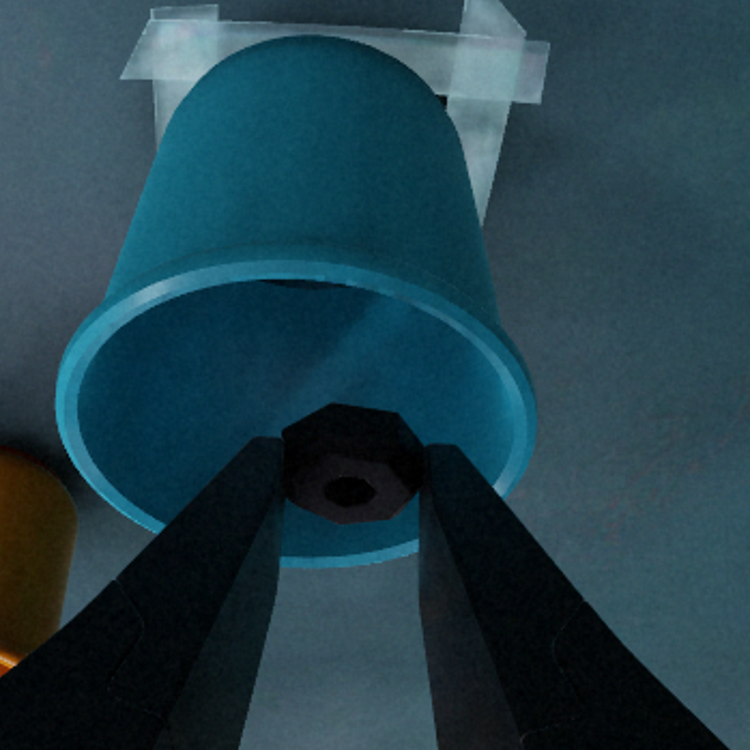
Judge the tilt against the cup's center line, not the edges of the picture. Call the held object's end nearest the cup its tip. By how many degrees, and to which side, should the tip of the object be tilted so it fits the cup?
2° to the left
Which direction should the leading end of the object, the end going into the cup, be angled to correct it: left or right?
left
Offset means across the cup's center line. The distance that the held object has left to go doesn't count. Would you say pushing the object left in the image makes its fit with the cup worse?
No
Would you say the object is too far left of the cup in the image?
No
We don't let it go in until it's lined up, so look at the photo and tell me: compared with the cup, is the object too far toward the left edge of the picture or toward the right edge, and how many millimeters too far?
Toward the right edge, 8 mm
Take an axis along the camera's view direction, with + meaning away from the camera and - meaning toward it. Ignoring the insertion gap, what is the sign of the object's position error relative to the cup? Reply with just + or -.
-
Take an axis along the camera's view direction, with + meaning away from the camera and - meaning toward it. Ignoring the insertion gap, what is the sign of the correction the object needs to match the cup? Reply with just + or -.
+
